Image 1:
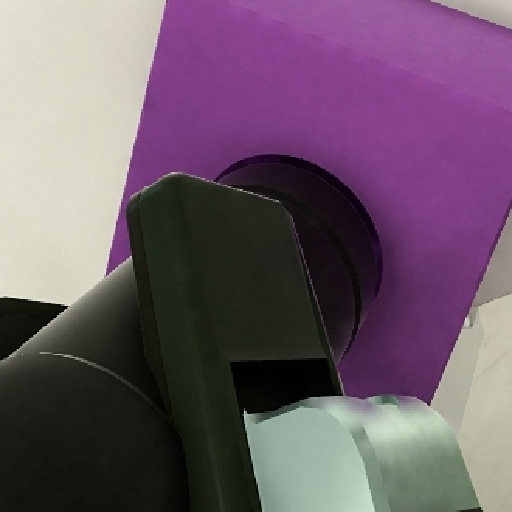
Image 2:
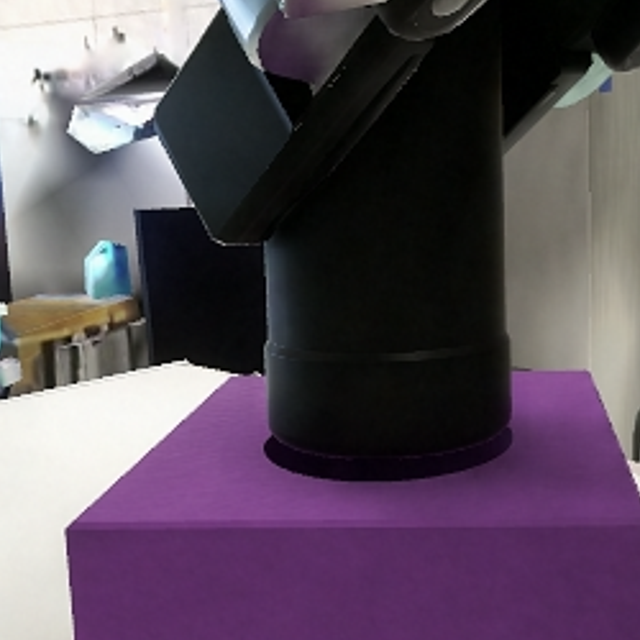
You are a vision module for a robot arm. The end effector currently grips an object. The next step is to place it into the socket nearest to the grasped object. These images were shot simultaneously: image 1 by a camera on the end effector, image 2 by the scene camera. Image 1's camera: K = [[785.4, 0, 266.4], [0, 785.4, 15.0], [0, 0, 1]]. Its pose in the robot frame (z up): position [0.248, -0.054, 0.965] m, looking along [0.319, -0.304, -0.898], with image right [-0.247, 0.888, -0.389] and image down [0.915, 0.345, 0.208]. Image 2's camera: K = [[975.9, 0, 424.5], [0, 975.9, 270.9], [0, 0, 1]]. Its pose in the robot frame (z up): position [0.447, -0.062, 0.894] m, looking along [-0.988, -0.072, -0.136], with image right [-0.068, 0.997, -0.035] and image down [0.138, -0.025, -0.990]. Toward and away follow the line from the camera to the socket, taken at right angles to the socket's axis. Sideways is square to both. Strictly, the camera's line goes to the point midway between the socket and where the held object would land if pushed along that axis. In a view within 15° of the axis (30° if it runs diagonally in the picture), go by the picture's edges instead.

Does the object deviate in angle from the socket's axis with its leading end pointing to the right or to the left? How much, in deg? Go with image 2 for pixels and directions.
left, 1°
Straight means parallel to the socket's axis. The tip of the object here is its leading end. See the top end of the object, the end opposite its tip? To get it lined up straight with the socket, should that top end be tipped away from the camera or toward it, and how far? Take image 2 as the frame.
Toward the camera, 3 degrees.
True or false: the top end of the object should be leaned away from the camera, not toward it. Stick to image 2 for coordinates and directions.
False
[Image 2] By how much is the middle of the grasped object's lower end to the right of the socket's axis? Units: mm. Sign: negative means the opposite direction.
0.2
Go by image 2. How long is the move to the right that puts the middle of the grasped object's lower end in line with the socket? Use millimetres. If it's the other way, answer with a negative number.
-0.2
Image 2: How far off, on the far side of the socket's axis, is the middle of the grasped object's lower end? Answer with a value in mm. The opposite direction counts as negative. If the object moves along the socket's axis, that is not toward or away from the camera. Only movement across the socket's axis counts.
-0.2
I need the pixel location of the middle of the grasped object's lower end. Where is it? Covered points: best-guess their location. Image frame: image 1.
(285, 253)
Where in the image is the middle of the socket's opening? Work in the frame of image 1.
(286, 248)
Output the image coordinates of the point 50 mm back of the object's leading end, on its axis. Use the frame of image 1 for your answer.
(119, 458)
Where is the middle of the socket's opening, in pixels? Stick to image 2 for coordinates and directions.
(389, 438)
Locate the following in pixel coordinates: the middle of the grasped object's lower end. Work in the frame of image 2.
(390, 430)
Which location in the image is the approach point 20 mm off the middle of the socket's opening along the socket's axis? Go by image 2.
(383, 288)
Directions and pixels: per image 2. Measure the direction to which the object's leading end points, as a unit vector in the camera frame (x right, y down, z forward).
[0.03, 1.00, 0.08]
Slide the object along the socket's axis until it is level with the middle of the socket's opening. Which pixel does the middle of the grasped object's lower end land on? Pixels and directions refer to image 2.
(391, 438)
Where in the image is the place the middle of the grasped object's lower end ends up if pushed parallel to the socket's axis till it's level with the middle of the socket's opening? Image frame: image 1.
(287, 250)
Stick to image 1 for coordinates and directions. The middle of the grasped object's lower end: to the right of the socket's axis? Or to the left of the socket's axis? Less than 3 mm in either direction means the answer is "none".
none
